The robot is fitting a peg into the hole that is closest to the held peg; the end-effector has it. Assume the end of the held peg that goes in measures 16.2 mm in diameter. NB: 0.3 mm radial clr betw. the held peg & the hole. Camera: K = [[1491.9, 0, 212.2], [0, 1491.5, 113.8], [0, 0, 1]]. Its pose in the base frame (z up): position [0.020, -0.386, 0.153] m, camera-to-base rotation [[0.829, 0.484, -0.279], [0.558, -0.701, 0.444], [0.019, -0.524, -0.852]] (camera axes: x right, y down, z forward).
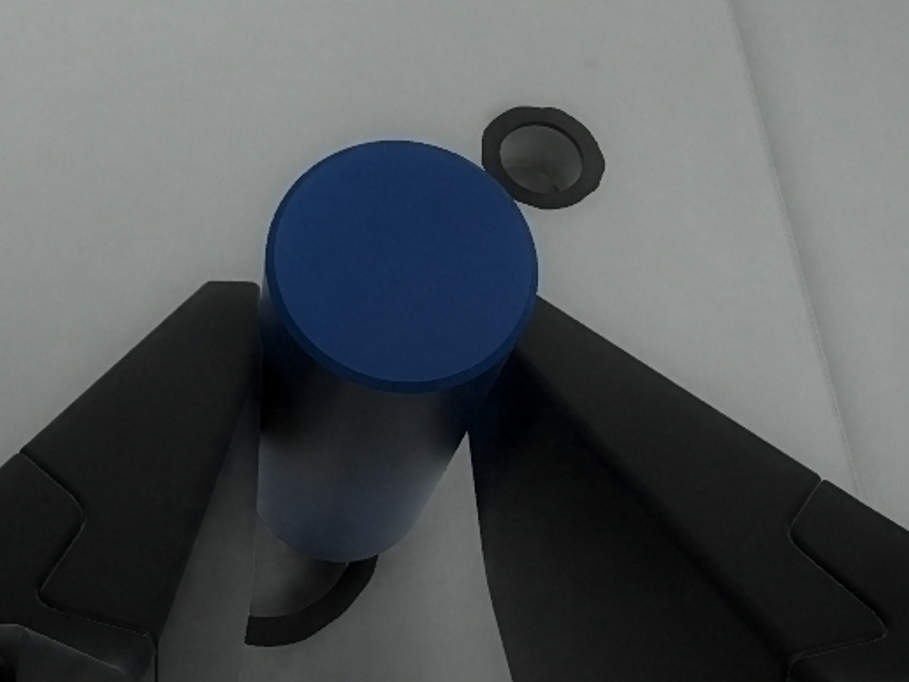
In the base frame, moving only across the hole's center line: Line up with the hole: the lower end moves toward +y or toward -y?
-y

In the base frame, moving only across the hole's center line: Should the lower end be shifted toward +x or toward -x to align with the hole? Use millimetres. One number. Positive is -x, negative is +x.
+4

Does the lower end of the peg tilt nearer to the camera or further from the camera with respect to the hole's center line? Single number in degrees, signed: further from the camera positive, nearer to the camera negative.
+4

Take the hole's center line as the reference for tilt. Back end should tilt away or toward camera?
away

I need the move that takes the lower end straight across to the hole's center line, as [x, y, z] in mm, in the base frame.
[-3.9, -5.6, 0.0]

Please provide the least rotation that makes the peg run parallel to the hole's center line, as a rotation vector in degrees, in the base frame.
[-4, -1, 0]

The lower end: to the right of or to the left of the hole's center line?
right

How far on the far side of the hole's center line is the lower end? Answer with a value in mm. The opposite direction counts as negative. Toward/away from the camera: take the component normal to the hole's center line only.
+4

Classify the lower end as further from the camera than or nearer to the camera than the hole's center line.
further

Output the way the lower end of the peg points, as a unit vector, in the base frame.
[-0.02, 0.07, -1.00]

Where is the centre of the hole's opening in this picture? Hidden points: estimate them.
[262, 521]

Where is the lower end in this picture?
[337, 469]

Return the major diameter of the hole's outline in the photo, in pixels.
189

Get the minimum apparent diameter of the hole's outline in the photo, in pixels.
181

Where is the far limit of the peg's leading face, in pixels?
[356, 383]

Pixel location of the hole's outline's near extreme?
[240, 614]

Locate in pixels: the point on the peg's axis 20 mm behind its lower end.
[357, 403]

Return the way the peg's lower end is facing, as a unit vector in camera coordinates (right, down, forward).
[0.00, 0.46, 0.89]

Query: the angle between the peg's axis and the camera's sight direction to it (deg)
15

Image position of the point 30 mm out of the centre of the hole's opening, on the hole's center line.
[282, 404]

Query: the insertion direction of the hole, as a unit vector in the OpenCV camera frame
[-0.02, 0.52, 0.85]

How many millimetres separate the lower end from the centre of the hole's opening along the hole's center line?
7 mm

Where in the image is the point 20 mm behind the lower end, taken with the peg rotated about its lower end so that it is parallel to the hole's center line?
[361, 386]

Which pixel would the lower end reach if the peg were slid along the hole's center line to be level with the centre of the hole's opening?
[330, 495]

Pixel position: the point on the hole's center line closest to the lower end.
[266, 496]
